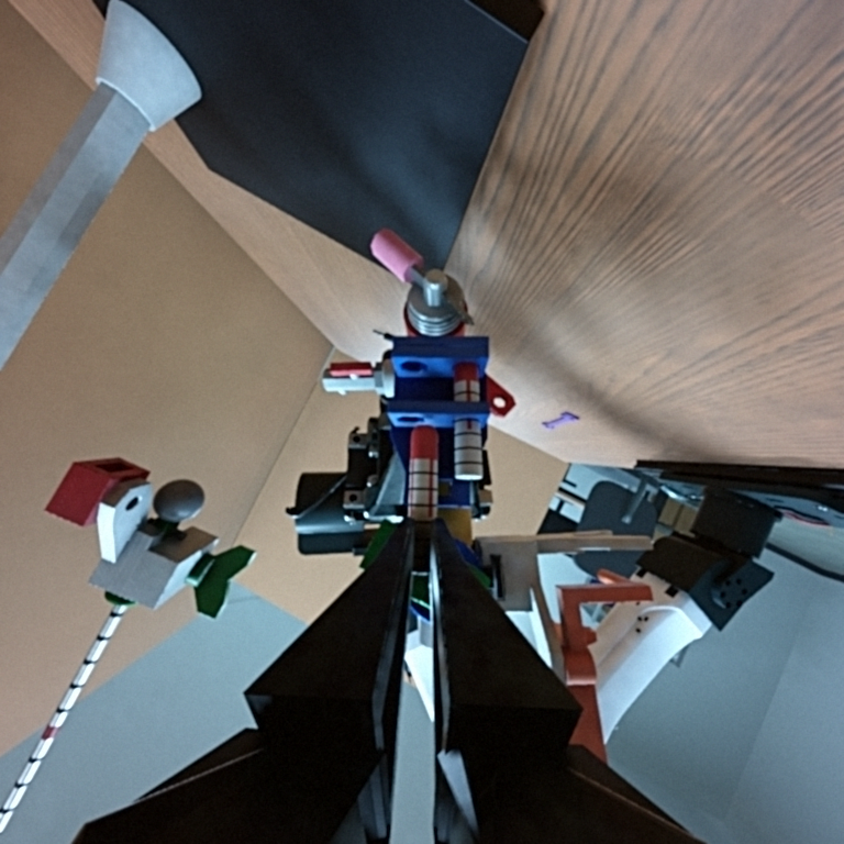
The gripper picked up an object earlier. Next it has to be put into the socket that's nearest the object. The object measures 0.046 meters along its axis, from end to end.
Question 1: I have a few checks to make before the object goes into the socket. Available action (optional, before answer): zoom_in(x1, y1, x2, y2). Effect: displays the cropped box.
zoom_in(350, 380, 490, 520)
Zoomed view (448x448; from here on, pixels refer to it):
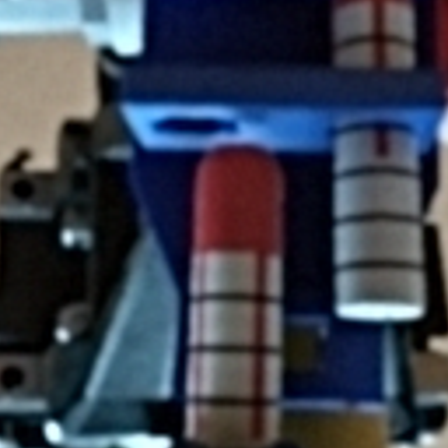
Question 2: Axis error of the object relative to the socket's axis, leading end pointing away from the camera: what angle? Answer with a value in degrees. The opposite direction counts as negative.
0.5
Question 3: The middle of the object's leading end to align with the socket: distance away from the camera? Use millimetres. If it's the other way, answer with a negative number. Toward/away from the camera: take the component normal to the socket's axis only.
5
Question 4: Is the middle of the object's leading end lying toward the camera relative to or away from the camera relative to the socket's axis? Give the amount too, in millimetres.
Toward, 5 mm
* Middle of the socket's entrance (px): [197, 127]
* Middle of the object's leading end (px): [240, 147]
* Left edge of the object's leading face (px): [204, 146]
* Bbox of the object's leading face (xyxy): [205, 138, 276, 156]
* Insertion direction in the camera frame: [0.02, -0.97, 0.25]
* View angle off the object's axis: 75.8°
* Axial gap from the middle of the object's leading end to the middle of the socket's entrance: 4 mm
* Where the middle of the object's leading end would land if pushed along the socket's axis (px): [241, 116]
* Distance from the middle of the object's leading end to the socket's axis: 7 mm
